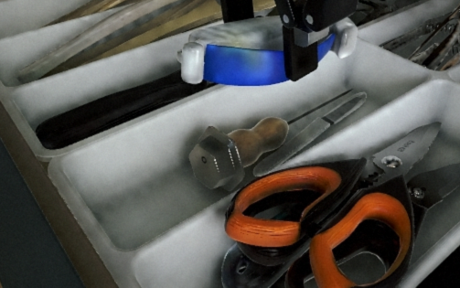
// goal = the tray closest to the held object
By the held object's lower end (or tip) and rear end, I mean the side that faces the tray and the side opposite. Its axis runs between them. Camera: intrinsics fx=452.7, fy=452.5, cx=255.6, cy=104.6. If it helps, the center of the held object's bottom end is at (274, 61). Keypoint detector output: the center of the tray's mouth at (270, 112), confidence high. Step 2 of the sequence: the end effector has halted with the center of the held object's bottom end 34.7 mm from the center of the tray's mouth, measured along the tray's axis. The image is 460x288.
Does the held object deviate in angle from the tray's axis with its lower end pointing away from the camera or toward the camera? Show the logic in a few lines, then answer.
If it were straight, the held object would be seen about 60° from end-on
It's seen about 66° from end-on
Its rear end leans 66 - 60 = 6° away from the camera, so its lower end points toward the camera
So: Toward
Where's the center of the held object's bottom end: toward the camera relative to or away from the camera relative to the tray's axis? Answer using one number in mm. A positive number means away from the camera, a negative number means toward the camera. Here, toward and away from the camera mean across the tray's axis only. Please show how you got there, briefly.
Lower end at (274, 61), tray at (270, 112)
Gap along the axis ≈ 34.7 mm
Pushed straight in, it lands at (272, 103)
Its miss has a component of 8.5 px away from the camera
Scale that way ≈ 0.82 px/mm
Offset = 8.5 / 0.82 = 10.4 mm
So: 10.4
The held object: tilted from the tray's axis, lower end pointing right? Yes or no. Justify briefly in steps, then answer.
Lower end at (274, 61)
20 mm back along its center line: (277, 33)
If it were straight, that would be at (274, 34)
The difference has a component of 2.7 px right
At about 1.53 px/mm, that's 2.7 / 1.53 = 1.8 mm
Its rear end leans asin(1.8 / 20) = 5° that way, so its lower end points left
So: No
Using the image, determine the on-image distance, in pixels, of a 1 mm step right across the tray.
1.4
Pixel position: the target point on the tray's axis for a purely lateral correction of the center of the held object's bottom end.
(271, 69)
